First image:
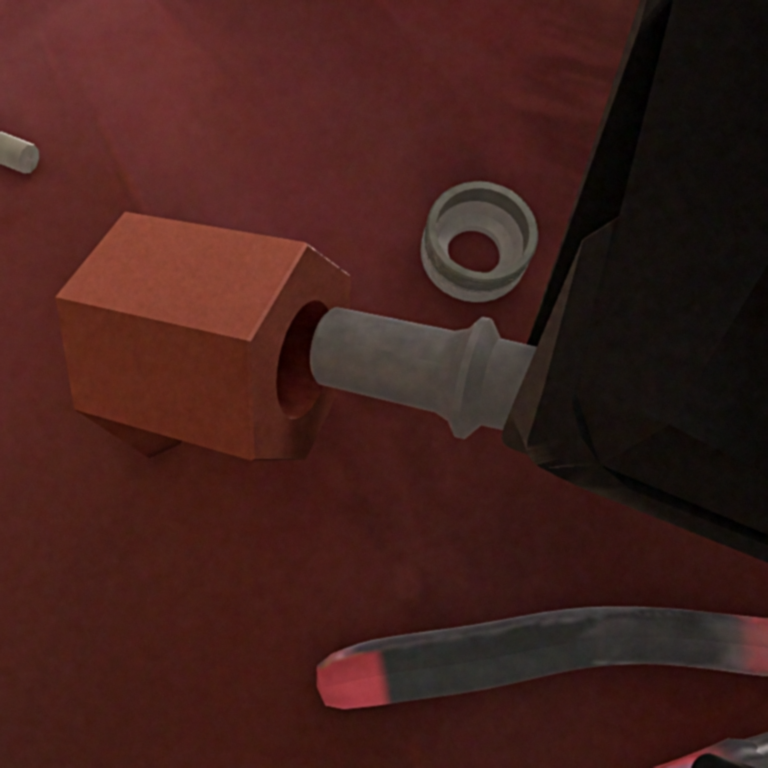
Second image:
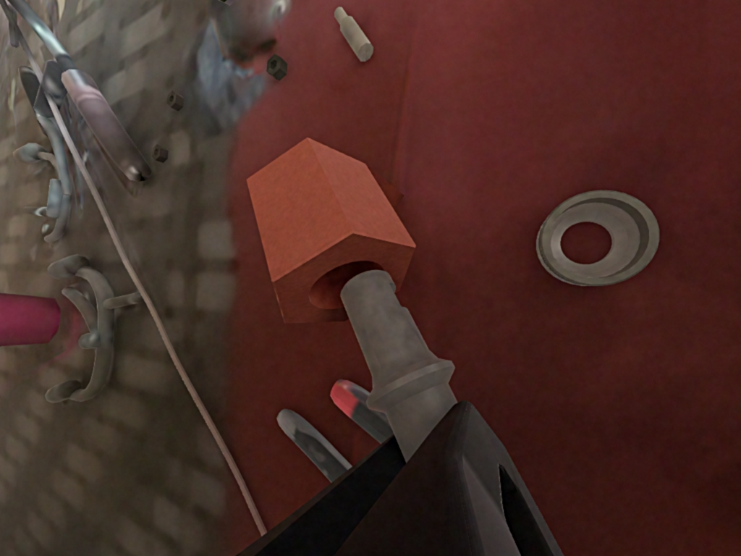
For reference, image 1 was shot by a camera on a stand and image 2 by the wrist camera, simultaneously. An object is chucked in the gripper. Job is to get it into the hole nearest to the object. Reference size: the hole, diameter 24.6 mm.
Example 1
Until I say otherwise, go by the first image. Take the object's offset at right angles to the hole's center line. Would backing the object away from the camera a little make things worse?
Yes
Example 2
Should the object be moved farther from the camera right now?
No
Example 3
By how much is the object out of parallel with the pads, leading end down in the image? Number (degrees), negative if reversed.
0
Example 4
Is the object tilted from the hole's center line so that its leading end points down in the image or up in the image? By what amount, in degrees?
0 deg
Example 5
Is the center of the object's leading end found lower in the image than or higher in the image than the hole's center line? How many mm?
higher, 4 mm
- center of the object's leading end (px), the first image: (325,345)
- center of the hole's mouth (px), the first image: (306,360)
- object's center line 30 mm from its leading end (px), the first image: (465,376)
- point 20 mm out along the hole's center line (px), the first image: (398,381)
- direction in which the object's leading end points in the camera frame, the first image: [-0.93, -0.22, 0.30]
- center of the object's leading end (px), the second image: (364,284)
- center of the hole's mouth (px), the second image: (348,286)
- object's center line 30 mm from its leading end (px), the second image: (407,378)
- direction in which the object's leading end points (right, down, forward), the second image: [-0.38, -0.79, 0.49]
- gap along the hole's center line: 2 mm
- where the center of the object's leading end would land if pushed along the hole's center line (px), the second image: (362,279)
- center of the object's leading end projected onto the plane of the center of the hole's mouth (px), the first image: (317,343)
